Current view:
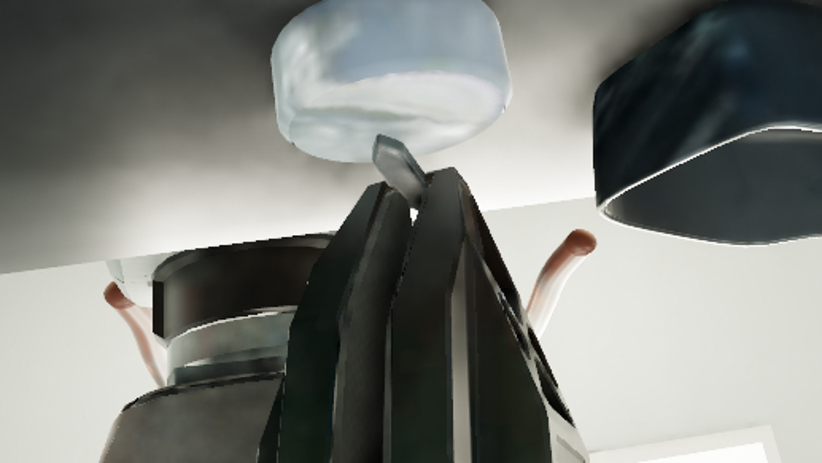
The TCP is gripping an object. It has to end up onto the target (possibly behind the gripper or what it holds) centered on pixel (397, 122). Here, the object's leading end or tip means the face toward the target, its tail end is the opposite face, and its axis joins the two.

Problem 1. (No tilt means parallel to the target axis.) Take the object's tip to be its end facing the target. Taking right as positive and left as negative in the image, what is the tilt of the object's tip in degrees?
8°

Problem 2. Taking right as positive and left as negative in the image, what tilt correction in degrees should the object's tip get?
-8°

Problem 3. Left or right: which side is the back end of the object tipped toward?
Left

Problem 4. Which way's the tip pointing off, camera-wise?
Away from the camera.

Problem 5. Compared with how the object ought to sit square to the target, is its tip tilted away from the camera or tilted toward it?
Away from the camera
